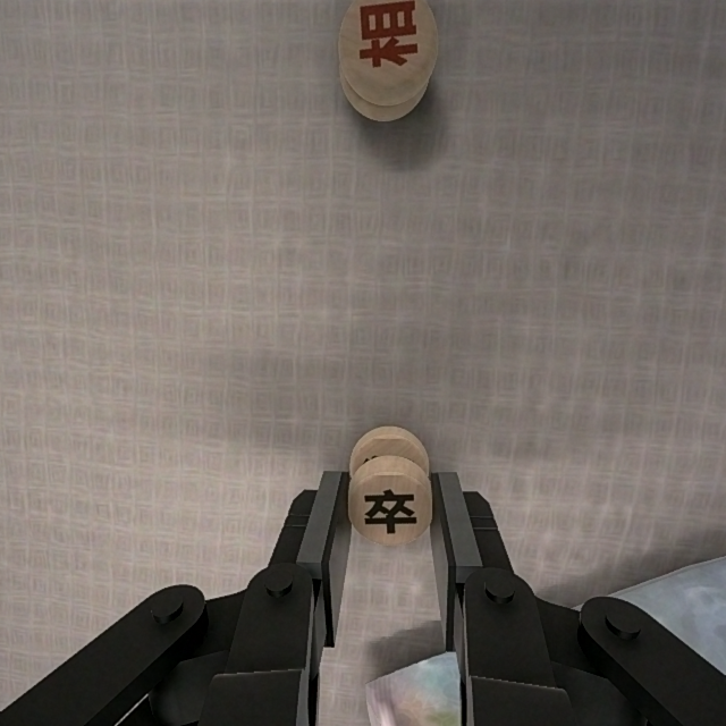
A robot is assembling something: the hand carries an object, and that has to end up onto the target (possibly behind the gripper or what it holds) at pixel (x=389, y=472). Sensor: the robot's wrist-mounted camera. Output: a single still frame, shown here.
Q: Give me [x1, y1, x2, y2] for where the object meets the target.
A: [300, 400, 480, 580]
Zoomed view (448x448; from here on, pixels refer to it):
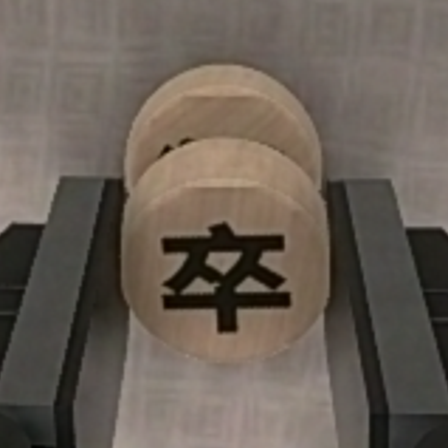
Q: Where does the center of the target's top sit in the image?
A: x=222, y=181
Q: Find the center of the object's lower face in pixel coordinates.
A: x=225, y=222
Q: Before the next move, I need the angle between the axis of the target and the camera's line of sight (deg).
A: 23°
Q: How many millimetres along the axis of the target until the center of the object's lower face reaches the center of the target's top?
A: 4.4 mm
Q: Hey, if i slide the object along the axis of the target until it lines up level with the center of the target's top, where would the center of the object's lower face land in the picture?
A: x=226, y=206
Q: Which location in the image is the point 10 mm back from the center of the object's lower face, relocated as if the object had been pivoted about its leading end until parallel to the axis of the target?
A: x=224, y=262
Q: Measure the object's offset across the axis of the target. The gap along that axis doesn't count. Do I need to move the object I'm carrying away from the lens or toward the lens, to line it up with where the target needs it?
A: I need to move it toward the lens.
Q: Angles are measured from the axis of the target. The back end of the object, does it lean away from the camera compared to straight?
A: Yes
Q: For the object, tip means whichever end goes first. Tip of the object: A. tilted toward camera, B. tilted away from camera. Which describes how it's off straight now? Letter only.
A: A
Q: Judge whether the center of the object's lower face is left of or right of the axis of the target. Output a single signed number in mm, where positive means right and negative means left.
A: +0.5
